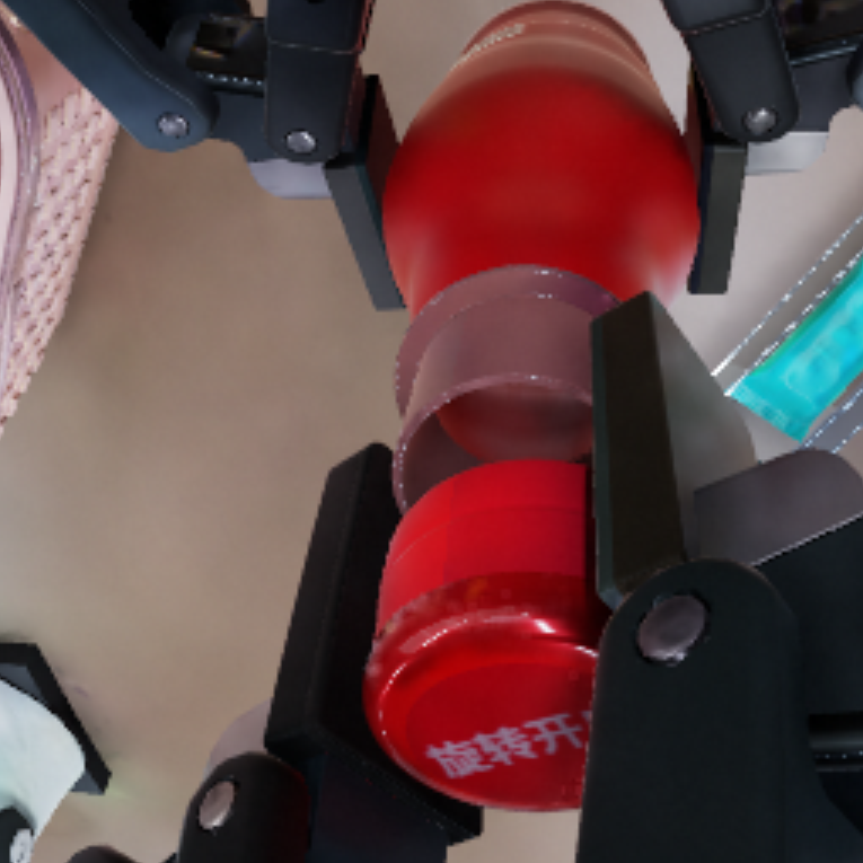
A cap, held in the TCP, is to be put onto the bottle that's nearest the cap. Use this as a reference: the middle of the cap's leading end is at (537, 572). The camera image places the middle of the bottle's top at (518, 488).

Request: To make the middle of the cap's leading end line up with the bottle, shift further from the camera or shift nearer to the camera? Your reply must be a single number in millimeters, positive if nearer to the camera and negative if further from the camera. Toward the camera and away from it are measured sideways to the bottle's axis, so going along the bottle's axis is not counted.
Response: 7.6

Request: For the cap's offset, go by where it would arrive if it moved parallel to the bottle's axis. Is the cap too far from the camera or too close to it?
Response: Too far from the camera, by 7.6 mm.

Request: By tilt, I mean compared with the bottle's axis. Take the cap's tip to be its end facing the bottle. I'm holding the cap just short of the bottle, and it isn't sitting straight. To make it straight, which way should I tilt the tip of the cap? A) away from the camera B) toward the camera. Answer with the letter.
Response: A

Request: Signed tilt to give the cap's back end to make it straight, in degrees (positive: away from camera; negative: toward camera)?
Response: -4°

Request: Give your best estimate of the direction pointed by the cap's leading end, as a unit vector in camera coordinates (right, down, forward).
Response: [0.01, -0.61, 0.79]

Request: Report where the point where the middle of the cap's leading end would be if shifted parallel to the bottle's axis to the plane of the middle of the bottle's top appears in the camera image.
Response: (538, 553)

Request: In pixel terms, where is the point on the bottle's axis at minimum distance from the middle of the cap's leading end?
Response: (516, 506)

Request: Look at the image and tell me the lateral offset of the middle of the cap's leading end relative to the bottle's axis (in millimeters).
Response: 8.0 mm
